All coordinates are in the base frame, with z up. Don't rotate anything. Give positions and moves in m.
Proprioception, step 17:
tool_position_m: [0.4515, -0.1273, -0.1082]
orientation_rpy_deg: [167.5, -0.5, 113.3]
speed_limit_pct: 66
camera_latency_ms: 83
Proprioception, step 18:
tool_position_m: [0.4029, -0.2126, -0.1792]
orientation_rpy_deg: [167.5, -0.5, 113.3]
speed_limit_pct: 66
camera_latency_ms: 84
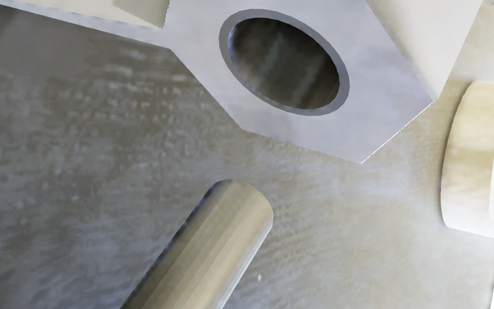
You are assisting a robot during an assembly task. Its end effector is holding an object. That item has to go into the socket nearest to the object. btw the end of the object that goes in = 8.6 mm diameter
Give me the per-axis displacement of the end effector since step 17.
[-0.0486, -0.0853, -0.0710]

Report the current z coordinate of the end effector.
-0.1792 m

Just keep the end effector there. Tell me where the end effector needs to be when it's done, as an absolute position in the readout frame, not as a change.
[0.4029, -0.2126, -0.1792]
